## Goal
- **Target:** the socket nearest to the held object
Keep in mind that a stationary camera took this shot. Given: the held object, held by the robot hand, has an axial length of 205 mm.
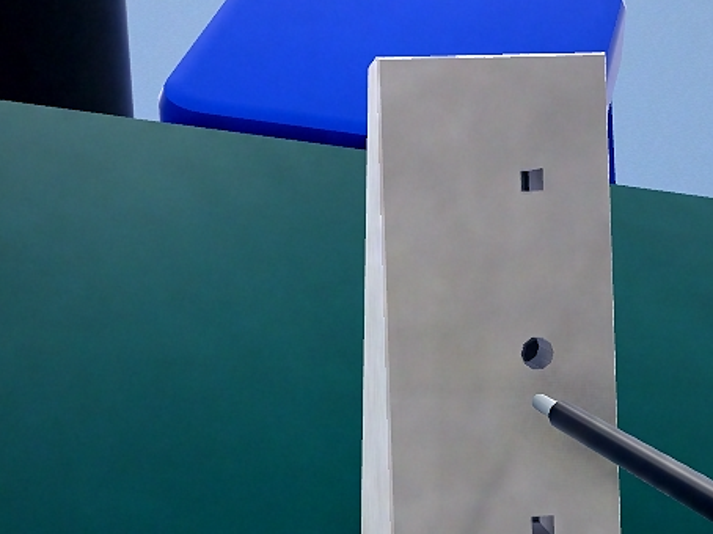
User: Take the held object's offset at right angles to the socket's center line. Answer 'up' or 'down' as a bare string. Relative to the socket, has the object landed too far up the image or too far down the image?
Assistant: down
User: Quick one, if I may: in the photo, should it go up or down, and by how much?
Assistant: Up, 6.8 mm
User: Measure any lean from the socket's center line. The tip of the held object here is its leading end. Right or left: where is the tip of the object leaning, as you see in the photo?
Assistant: left
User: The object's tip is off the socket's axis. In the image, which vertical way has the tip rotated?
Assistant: Up
